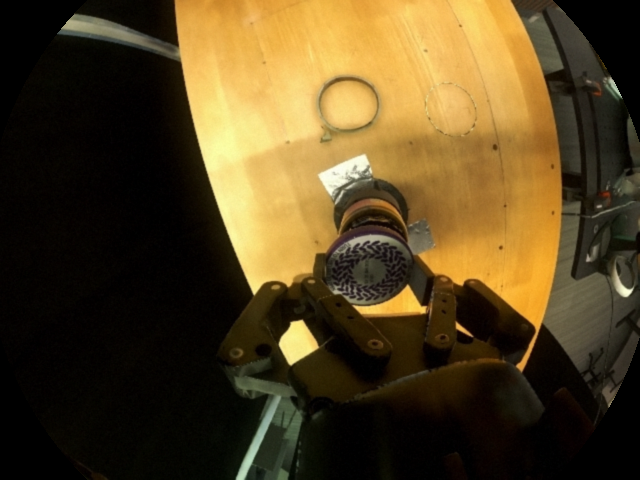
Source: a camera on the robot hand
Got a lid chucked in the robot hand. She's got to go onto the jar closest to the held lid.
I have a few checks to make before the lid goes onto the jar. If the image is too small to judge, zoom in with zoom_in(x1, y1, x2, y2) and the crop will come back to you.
zoom_in(330, 200, 470, 340)
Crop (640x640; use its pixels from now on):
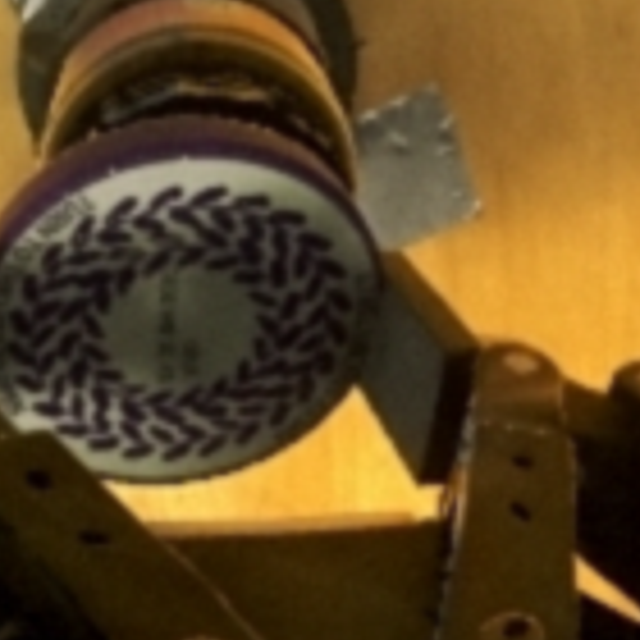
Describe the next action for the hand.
Swing the lid's tail end 7° left and 10° closer to the camera, pivoting on its leading end. Move the lid 5.7 mm right and 4.6 mm farther from the camera. Then slide it straight on.
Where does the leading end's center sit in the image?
[173, 299]
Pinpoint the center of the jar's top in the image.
[202, 245]
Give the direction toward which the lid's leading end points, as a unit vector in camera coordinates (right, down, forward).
[0.03, -0.49, 0.87]
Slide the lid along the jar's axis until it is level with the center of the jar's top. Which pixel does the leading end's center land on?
[171, 224]
